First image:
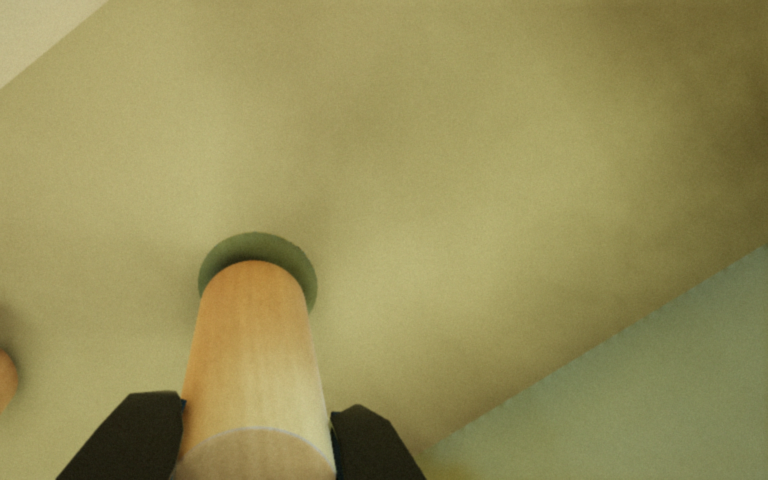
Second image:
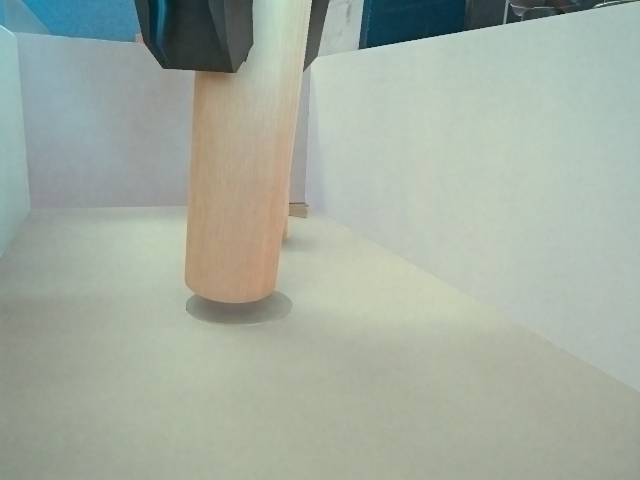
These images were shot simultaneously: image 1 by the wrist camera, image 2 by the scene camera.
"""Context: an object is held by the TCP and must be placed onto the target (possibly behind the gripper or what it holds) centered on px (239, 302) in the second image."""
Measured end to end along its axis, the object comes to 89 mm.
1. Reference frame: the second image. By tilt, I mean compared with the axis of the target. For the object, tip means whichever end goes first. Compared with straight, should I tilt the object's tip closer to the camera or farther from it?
Closer to the camera.
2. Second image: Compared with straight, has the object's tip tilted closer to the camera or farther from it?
Farther from the camera.
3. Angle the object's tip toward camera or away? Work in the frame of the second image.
toward
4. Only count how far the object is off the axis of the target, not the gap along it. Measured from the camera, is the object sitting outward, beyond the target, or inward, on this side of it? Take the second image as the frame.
Outward
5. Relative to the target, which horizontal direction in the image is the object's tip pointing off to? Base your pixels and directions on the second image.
Left
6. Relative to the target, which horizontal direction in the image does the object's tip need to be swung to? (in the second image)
Right
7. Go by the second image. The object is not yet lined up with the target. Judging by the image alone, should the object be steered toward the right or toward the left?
Toward the right
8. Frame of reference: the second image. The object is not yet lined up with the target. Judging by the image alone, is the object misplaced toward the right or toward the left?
Toward the left
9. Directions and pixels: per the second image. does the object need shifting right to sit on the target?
yes
